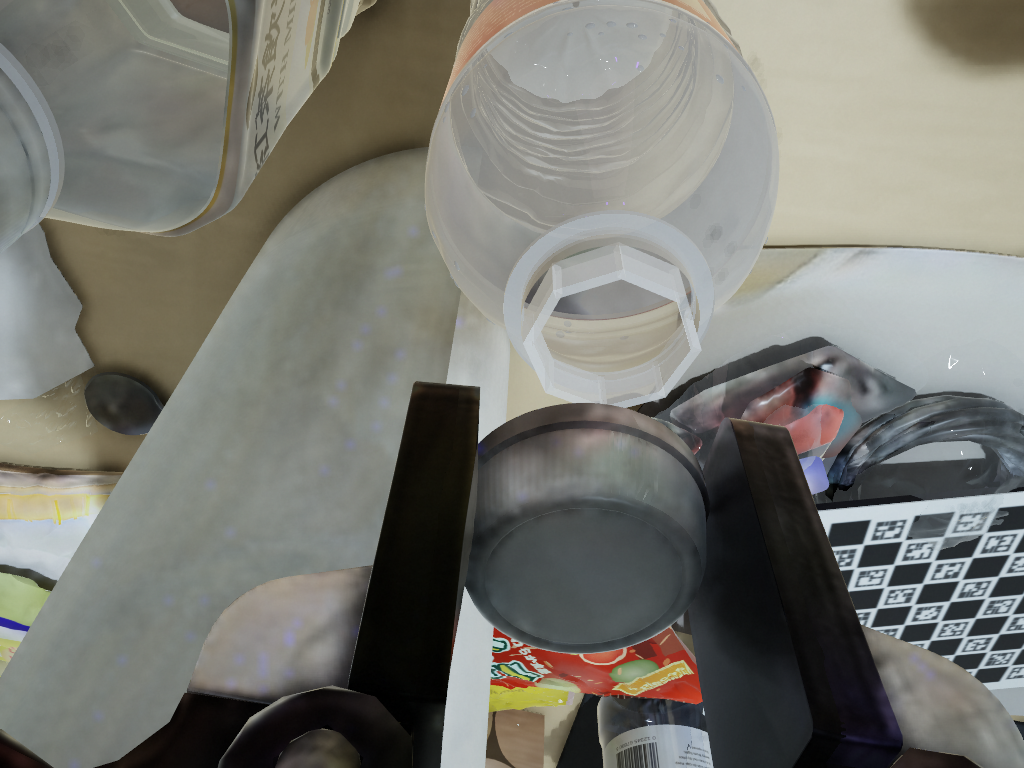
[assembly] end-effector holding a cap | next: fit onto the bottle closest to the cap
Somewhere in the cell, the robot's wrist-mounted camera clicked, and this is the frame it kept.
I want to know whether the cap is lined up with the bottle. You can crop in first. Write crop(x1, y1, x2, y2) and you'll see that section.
crop(340, 220, 820, 700)
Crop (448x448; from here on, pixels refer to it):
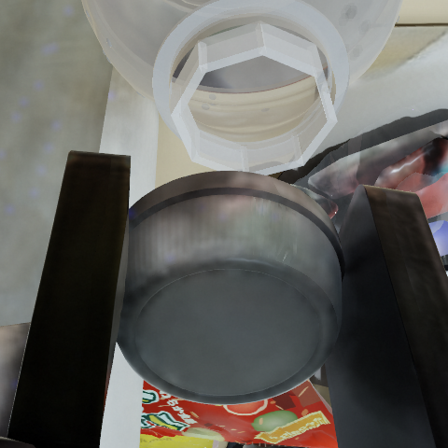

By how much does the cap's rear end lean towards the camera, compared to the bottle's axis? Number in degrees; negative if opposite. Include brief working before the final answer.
If it were straight, the cap would be seen about 48° from end-on
It's seen about 44° from end-on
Its rear end leans 48 - 44 = 4° closer to the camera, so its leading end points farther from the camera
Answer: 4

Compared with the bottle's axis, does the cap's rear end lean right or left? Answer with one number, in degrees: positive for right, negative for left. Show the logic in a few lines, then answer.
Leading end at (223, 266)
10 mm back along its center line: (226, 327)
If it were straight, that would be at (226, 331)
The difference has a component of 1.0 px right
At about 8.74 px/mm, that's 1.0 / 8.74 = 0.1 mm
Its rear end leans asin(0.1 / 10) = 1° that way, so its leading end points left
Answer: 1

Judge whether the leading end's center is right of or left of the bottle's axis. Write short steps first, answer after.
Leading end at (223, 266), bottle at (253, 118)
Gap along the axis ≈ 24.9 mm
Pushed straight on, it lands at (217, 142)
Its miss has a component of 38.4 px left
Scale that way ≈ 6.66 px/mm
Offset = 38.4 / 6.66 = 5.8 mm
Answer: left

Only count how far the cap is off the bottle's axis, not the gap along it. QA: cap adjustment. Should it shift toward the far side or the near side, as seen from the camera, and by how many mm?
Near side, 4.0 mm

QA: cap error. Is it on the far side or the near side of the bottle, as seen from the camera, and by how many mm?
Far side, 4.0 mm
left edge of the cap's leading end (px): (105, 274)
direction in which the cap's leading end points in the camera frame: [0.03, -0.58, 0.82]
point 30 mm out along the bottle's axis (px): (271, 273)
